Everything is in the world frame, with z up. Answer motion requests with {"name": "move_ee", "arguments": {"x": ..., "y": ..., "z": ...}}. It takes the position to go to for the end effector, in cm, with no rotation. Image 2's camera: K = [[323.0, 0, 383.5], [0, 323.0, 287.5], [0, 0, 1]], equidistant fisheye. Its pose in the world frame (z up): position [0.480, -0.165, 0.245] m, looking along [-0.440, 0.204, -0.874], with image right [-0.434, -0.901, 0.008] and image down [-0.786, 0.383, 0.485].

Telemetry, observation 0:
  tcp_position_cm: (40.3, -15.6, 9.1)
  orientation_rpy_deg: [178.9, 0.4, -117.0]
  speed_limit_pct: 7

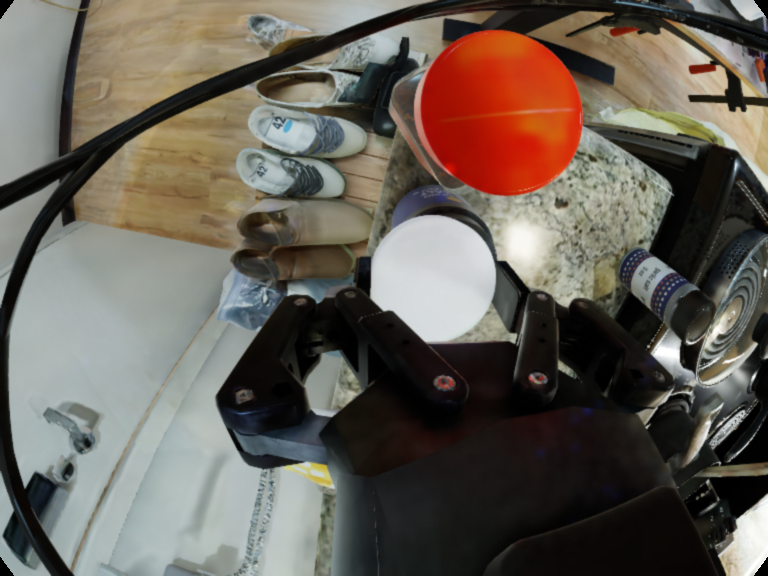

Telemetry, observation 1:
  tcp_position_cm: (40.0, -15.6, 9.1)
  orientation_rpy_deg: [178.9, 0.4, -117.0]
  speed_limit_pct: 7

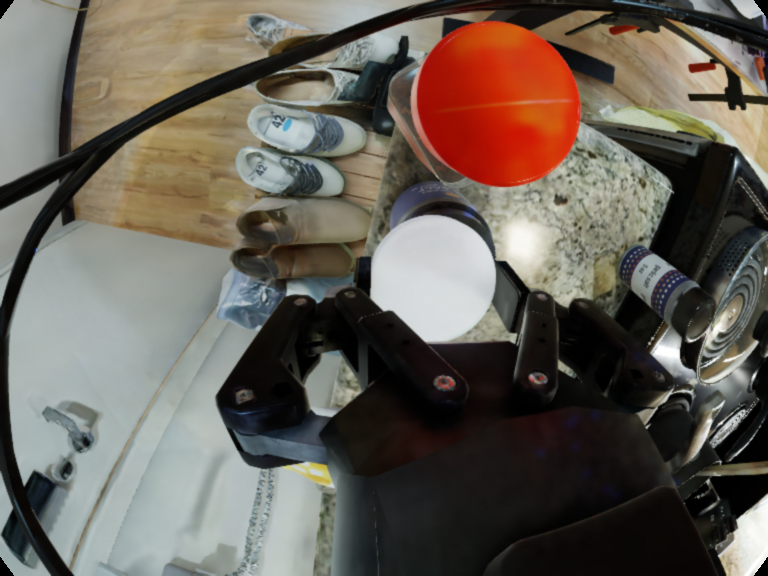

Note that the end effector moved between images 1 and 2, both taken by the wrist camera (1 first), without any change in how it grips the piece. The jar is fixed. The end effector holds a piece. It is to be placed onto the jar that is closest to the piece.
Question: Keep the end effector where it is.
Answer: {"name": "move_ee", "arguments": {"x": 40.0, "y": -15.6, "z": 9.1}}
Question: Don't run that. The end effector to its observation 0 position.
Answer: {"name": "move_ee", "arguments": {"x": 40.3, "y": -15.6, "z": 9.1}}
